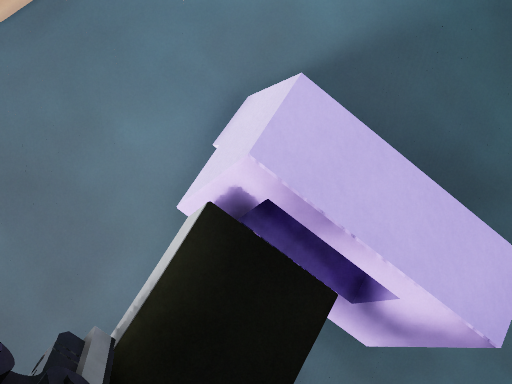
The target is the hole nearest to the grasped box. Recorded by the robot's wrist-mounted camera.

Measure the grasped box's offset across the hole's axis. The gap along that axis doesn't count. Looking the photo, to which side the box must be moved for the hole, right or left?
Right
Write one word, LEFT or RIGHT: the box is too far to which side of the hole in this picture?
LEFT
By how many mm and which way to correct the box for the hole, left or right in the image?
14.9 mm right
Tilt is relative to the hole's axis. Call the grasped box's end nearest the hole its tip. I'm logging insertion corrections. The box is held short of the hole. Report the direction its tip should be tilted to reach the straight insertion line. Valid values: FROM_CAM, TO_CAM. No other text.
FROM_CAM
